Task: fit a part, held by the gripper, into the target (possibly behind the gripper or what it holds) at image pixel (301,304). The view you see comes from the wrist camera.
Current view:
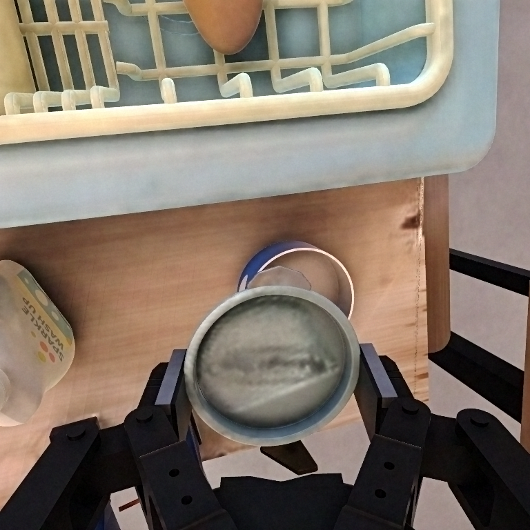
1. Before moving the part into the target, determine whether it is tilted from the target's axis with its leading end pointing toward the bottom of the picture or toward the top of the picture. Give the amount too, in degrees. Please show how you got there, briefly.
Leading end at (271, 359)
10 mm back along its center line: (275, 372)
If it were straight, that would be at (278, 371)
The difference has a component of 1.4 px toward the bottom of the picture
At about 2.53 px/mm, that's 1.4 / 2.53 = 0.6 mm
Its rear end leans asin(0.6 / 10) = 3° that way, so its leading end points toward the top of the picture
=> Up, 3°
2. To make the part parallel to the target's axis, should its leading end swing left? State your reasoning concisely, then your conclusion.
Leading end at (271, 359)
10 mm back along its center line: (275, 372)
If it were straight, that would be at (278, 371)
The difference has a component of 3.2 px left
At about 2.67 px/mm, that's 3.2 / 2.67 = 1.2 mm
Its rear end leans asin(1.2 / 10) = 7° that way, so its leading end points right
=> Yes
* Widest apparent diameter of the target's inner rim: 110 px
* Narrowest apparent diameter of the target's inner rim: 99 px
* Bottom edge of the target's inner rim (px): (300, 355)
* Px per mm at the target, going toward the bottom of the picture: 1.8
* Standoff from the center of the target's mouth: 63.9 mm
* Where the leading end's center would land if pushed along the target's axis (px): (239, 308)
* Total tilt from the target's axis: 8°
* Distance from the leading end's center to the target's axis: 33.8 mm
